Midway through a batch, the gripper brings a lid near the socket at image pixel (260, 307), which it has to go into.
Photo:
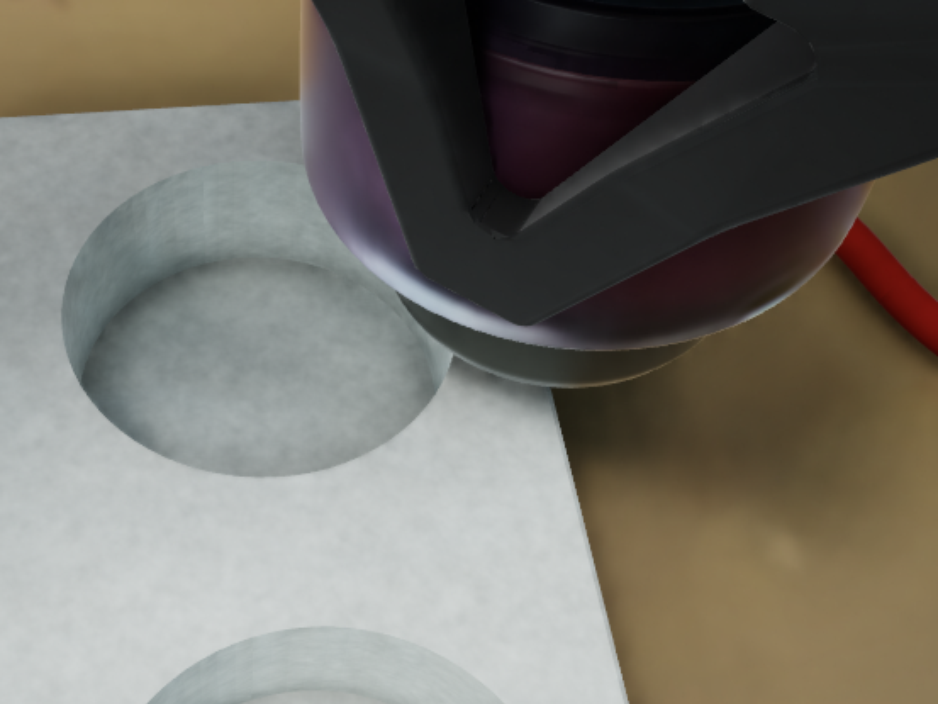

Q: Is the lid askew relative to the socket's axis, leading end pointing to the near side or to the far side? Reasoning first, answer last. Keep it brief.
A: Leading end at (555, 261)
30 mm back along its center line: (591, 96)
If it were straight, that would be at (608, 104)
The difference has a component of 5.7 px to the far side
At about 5.97 px/mm, that's 5.7 / 5.97 = 1.0 mm
Its back end leans asin(1.0 / 30) = 2° that way, so its leading end points to the near side
Answer: near side

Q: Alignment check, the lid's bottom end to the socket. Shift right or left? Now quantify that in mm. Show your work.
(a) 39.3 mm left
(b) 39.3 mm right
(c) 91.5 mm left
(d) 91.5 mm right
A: Leading end at (555, 261), socket at (260, 307)
Gap along the axis ≈ 3.8 mm
Pushed straight in, it lands at (549, 277)
Its miss has a component of 278.4 px right
Scale that way ≈ 7.08 px/mm
Offset = 278.4 / 7.08 = 39.3 mm
Answer: a

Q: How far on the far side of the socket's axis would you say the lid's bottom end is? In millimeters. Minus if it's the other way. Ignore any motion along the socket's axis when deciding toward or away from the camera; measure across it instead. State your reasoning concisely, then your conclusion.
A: Leading end at (555, 261), socket at (260, 307)
Gap along the axis ≈ 3.8 mm
Pushed straight in, it lands at (549, 277)
Its miss has a component of 80.2 px to the far side
Scale that way ≈ 5.66 px/mm
Offset = 80.2 / 5.66 = 14.2 mm
Answer: 14.2

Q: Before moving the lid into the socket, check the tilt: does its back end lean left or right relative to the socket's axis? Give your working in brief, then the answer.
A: Leading end at (555, 261)
30 mm back along its center line: (591, 96)
If it were straight, that would be at (608, 104)
The difference has a component of 17.8 px left
At about 8.36 px/mm, that's 17.8 / 8.36 = 2.1 mm
Its back end leans asin(2.1 / 30) = 4° that way, so its leading end points right
Answer: left

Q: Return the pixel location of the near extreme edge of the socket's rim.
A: (217, 476)

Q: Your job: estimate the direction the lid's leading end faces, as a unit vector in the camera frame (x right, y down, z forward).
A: [0.03, 0.52, 0.86]
